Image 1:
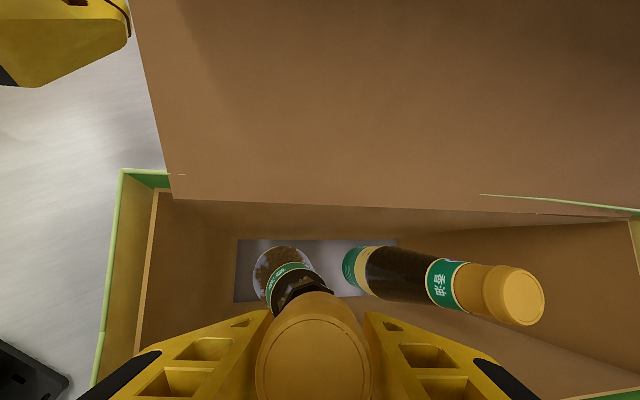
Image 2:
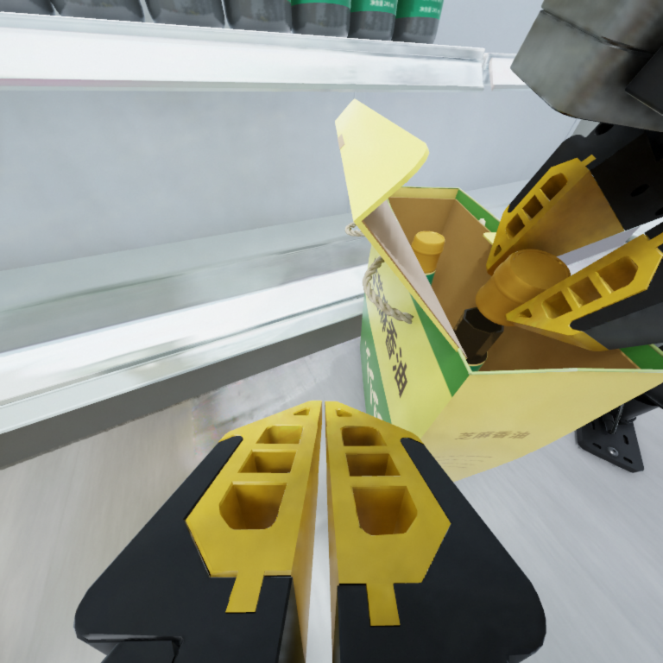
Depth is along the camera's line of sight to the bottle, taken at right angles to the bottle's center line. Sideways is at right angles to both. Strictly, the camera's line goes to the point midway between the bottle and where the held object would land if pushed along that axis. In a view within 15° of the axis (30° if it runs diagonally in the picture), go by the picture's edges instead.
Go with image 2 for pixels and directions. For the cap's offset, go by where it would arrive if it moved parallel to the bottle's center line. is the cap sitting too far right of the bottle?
yes
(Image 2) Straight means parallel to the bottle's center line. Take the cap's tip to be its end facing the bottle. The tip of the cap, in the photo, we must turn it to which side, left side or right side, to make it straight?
right
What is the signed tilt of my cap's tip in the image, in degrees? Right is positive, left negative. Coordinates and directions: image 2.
-7.7°
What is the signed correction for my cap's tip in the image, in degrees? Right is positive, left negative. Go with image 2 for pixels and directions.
7.7°
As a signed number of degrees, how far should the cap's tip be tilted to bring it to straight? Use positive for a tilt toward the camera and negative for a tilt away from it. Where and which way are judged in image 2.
+12.3°
